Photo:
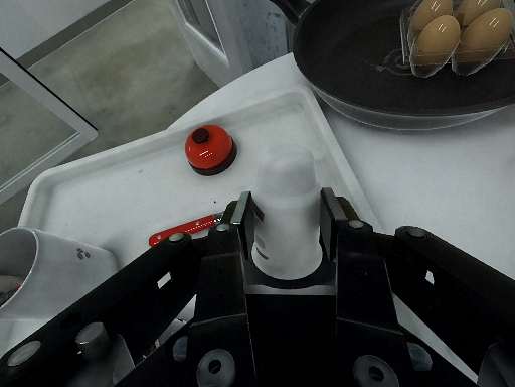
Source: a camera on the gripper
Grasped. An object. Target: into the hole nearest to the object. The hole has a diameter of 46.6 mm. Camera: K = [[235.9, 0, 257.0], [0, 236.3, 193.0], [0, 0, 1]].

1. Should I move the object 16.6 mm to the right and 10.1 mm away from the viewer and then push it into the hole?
Not yet. Tilt the object's rear end 2.3° to the right and 10.9° toward the viewer, pivoting on its leading end. Then make that move, and push it straight in.
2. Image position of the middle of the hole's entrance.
(310, 252)
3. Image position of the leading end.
(286, 251)
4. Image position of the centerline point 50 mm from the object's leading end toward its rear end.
(285, 185)
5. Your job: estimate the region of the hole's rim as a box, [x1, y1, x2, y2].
[278, 227, 344, 283]
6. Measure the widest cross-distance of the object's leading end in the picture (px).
70 px
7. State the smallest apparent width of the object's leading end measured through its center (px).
50 px
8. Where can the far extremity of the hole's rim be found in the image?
(311, 227)
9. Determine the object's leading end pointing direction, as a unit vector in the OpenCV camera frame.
[0.07, 0.86, 0.51]
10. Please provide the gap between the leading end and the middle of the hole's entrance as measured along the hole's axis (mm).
12.4 mm
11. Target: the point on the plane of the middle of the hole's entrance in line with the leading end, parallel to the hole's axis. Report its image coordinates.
(286, 261)
